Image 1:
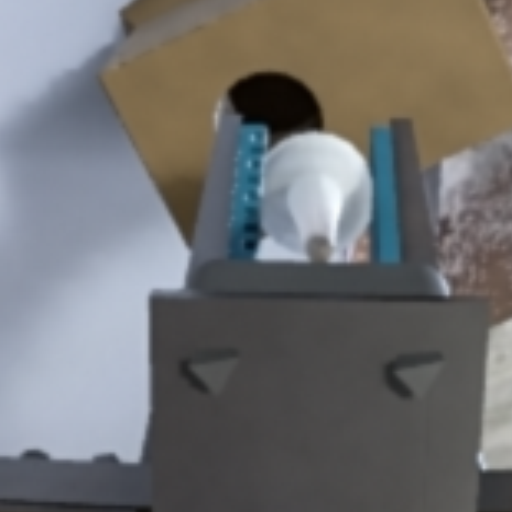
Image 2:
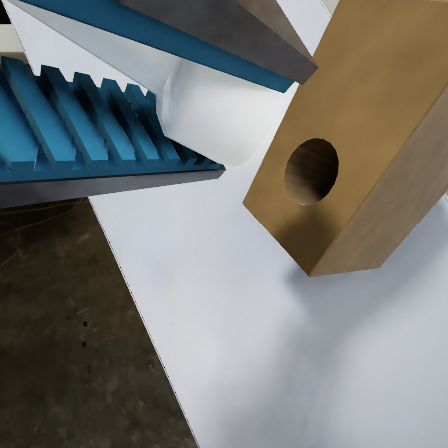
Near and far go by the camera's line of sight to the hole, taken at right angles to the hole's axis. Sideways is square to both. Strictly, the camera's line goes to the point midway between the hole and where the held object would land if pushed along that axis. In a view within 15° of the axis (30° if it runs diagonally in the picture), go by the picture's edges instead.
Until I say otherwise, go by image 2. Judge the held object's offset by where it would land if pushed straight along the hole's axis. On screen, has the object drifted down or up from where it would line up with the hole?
Up
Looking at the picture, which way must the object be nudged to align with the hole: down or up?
Down
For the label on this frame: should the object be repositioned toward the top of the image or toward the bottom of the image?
Bottom
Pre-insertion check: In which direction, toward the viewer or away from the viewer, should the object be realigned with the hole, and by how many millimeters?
Away from the viewer, 7.5 mm
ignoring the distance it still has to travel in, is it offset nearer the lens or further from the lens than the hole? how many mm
nearer the lens, 7.5 mm
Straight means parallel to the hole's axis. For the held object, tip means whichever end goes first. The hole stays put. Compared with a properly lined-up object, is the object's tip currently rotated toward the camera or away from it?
The tip is rotated 9° toward the camera.
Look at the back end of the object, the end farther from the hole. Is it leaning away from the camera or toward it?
Away
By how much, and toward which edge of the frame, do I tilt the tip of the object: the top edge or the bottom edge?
7° toward the top edge
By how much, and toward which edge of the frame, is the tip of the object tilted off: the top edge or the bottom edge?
7° toward the bottom edge
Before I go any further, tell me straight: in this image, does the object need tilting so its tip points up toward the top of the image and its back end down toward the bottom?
Yes
